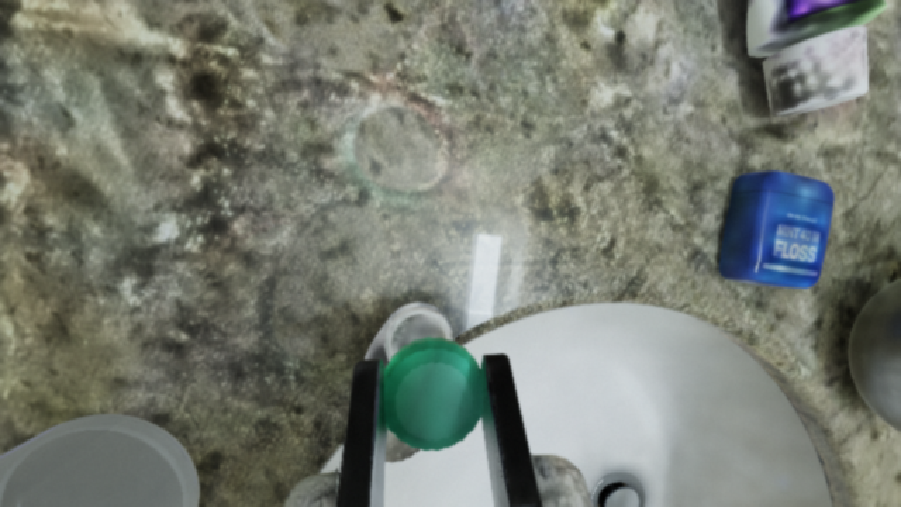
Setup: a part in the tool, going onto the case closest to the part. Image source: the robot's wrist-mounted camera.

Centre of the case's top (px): [420, 344]
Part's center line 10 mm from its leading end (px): [434, 401]
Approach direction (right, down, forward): [-0.15, -0.05, 0.99]
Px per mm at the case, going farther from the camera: 2.5
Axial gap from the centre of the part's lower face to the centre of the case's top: 30 mm
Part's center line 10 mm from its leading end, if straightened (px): [435, 403]
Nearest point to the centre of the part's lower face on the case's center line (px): [426, 373]
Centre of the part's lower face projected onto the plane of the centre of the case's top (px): [424, 356]
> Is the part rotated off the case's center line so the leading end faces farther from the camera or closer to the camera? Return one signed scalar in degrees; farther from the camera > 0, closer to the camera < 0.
4
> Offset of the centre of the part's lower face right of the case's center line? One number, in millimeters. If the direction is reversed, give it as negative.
1
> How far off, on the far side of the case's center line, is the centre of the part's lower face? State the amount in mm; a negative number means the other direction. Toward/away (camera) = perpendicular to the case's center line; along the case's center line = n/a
5
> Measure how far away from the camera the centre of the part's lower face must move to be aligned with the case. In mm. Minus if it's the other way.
-5
